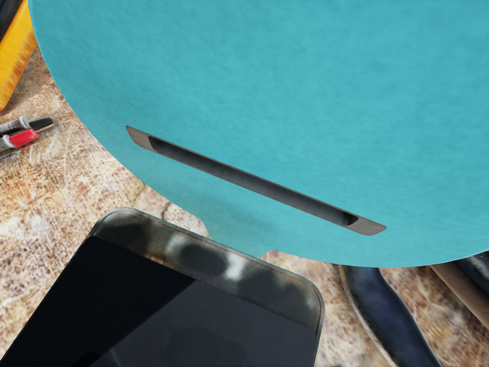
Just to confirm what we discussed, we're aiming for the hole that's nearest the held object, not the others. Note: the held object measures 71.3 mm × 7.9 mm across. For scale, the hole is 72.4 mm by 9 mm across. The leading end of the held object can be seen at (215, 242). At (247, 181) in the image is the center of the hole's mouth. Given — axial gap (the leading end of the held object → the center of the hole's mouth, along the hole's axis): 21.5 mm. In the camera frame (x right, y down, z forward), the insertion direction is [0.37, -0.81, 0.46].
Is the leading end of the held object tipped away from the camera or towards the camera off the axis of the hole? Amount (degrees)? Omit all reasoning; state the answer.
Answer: 1.4° towards
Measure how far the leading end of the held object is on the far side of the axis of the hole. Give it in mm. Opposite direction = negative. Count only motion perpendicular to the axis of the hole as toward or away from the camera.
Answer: 5.3
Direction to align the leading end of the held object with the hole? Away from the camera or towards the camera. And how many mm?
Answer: 5.3 mm towards
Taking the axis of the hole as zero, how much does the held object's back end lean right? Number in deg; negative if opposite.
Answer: 0.7
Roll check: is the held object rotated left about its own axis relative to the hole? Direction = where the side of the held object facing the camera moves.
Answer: yes
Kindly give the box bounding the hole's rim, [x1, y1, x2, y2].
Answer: [148, 135, 358, 225]
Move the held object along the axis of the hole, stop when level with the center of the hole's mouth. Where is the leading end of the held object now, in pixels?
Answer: (241, 186)
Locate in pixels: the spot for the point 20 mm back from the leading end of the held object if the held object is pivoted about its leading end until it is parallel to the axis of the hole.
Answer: (184, 310)
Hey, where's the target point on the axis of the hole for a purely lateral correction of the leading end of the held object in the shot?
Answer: (220, 240)
